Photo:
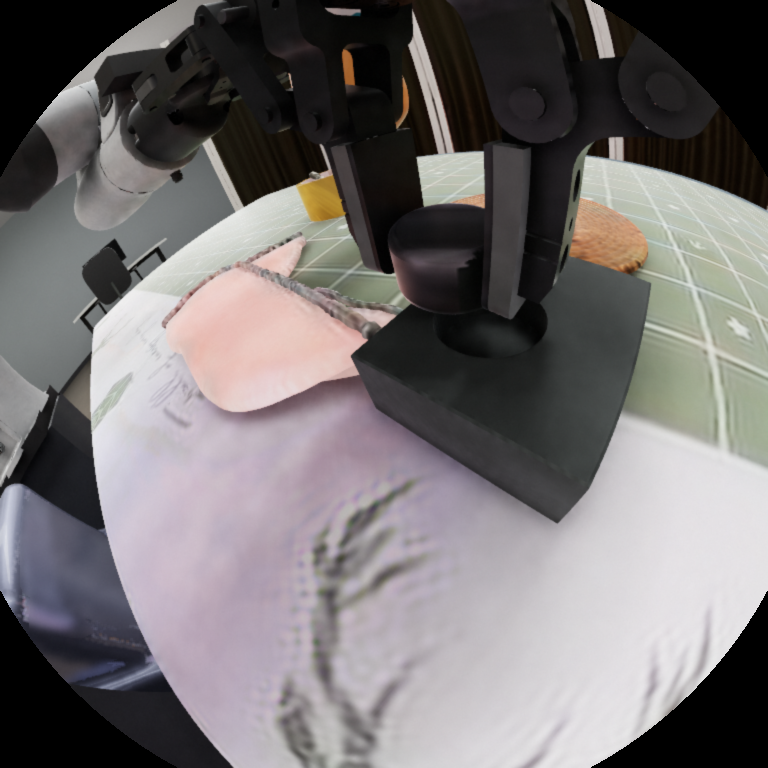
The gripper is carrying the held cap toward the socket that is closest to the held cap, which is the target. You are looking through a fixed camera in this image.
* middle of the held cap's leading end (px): (452, 280)
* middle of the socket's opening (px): (489, 316)
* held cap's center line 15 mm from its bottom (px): (448, 233)
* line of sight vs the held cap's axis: 52°
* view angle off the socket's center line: 53°
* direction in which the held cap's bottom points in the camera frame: [0.21, 0.54, 0.82]
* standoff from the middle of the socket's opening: 0.007 m
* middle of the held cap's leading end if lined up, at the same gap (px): (488, 293)
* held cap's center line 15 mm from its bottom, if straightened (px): (443, 230)
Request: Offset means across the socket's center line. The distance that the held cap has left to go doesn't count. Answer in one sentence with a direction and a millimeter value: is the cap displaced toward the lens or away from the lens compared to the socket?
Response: It is displaced 8 mm away from the lens.
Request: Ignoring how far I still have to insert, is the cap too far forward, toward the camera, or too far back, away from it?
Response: It's too far back.
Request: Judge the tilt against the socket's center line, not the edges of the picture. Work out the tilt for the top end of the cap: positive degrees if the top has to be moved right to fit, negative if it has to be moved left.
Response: -5°
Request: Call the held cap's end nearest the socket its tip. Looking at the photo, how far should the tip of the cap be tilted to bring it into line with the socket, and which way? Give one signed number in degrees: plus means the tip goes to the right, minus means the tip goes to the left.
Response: 5°
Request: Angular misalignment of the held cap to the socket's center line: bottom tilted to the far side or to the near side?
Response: far side
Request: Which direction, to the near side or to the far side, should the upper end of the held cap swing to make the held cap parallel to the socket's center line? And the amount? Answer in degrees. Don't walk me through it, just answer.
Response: far side, 8°
